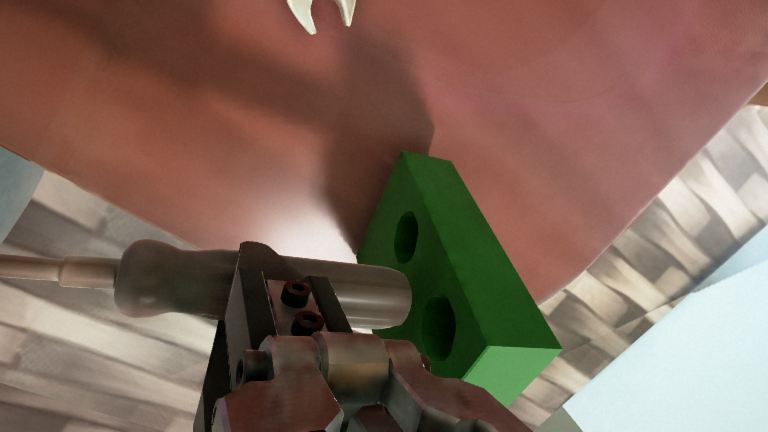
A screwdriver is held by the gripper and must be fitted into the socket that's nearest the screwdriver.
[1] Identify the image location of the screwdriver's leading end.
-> [403, 299]
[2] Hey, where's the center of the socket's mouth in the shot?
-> [437, 327]
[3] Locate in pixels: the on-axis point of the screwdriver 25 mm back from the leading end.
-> [335, 293]
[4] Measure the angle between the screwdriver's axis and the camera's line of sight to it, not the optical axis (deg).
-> 59
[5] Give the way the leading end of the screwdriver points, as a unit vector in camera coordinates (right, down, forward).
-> [0.87, 0.16, 0.46]
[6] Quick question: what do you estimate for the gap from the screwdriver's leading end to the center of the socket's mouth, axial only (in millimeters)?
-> 7.9
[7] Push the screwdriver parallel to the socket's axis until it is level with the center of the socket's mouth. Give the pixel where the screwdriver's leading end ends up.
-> [423, 301]
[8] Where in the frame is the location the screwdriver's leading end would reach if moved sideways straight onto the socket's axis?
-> [415, 326]
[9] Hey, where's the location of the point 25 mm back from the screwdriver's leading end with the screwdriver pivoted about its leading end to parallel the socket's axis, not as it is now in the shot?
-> [332, 293]
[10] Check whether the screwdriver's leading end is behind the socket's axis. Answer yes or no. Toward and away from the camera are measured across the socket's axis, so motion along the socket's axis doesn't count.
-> Yes
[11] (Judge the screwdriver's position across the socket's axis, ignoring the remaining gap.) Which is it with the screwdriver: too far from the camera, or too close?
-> Too far from the camera, 10.4 mm.
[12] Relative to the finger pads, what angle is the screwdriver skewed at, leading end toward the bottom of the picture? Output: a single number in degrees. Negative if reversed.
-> -1
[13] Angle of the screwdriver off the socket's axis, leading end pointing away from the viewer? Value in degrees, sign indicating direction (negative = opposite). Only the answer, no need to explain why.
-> 6
